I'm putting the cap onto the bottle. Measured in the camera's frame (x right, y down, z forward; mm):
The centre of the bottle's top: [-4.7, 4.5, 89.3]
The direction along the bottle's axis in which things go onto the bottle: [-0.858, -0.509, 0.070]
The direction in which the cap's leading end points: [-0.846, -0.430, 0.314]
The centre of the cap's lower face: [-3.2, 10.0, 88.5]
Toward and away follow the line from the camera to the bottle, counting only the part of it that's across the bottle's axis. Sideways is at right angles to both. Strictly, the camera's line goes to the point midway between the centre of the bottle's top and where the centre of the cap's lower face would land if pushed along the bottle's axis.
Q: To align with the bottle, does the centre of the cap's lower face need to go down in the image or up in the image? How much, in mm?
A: 4.0 mm up

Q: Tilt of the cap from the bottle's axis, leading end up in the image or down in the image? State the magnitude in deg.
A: 2° down

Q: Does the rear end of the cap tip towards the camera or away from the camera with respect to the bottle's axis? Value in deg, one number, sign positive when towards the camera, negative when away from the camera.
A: 15

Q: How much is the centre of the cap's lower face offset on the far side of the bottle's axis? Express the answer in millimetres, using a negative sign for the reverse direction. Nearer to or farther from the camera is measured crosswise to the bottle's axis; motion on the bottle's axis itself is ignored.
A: -0.2
